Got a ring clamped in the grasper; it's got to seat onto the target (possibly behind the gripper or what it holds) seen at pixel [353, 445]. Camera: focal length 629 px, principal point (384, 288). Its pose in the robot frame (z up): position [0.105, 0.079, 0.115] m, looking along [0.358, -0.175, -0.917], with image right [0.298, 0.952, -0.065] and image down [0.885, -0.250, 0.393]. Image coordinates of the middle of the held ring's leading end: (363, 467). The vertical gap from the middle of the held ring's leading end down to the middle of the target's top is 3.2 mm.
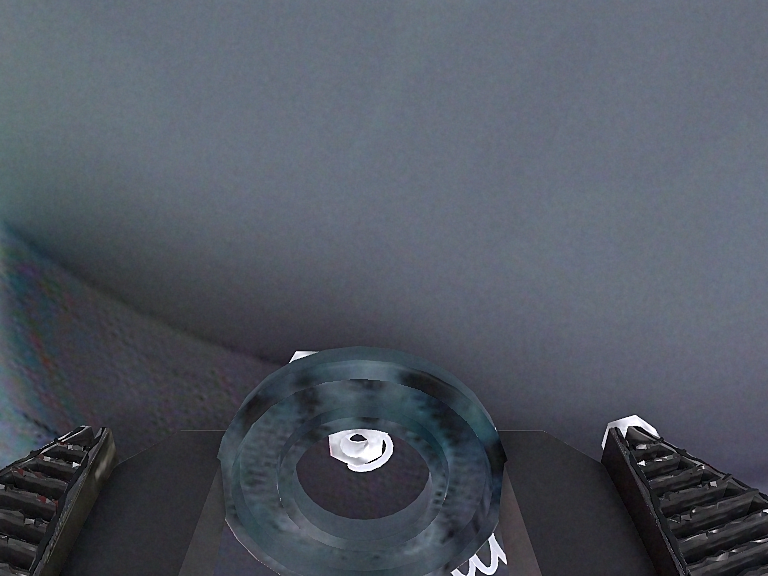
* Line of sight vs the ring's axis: 39°
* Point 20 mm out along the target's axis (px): (338, 531)
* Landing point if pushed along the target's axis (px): (364, 455)
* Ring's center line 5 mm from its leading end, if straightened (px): (360, 487)
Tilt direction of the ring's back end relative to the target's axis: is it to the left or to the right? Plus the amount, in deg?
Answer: 4° right
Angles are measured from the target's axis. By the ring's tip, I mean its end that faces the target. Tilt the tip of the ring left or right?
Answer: Right
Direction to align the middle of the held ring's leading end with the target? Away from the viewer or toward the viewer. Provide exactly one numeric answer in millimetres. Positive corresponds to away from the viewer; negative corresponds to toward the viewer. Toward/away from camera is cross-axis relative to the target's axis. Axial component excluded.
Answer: -1.7
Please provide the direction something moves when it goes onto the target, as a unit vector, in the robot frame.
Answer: [0.00, 0.00, -1.00]
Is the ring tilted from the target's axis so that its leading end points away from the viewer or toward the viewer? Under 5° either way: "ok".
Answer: ok
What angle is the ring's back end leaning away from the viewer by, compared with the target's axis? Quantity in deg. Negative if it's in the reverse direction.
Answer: -1
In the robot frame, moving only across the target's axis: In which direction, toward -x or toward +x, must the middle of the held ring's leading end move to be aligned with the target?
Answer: -x
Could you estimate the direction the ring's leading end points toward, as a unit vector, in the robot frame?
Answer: [-0.02, -0.06, -1.00]
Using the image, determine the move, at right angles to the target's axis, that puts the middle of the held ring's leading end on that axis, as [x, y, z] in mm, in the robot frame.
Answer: [-2.5, -1.3, 0.0]
